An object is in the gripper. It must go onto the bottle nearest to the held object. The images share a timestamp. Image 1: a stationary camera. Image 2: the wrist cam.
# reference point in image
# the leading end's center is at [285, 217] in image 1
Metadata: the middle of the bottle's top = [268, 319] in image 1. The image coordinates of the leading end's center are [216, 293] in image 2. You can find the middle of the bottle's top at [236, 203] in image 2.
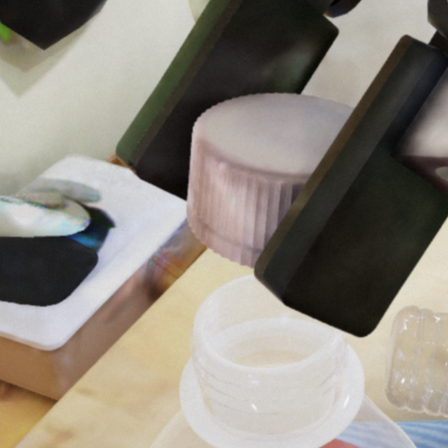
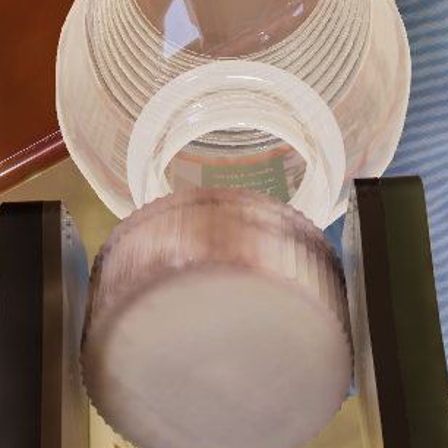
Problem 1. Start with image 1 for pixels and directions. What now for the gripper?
Swing the object's back end 7.4° left and 3.7° closer to the camera, pivoting on its leading end. Shift the object 0.0038 m left and 0.0011 m farther from the camera. Then slide it straight on.

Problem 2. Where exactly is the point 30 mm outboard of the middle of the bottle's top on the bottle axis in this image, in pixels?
[257, 167]

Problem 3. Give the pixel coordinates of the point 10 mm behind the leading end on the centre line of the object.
[291, 160]

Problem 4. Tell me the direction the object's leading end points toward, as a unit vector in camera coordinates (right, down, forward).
[-0.10, 0.90, 0.43]

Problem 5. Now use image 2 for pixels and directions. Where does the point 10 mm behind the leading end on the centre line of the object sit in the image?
[215, 345]

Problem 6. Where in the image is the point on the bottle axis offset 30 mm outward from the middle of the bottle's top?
[242, 307]

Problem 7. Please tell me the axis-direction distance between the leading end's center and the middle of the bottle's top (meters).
0.0213

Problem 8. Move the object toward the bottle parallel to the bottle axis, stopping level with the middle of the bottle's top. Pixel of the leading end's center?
[215, 222]

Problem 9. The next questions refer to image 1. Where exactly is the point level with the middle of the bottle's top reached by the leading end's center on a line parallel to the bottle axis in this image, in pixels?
[291, 322]

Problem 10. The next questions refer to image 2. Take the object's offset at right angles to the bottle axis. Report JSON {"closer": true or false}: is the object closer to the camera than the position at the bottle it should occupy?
{"closer": false}

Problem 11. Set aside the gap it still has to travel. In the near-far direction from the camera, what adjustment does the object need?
Move it nearer the camera.

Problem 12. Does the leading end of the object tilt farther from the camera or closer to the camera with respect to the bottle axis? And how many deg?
8.2° closer
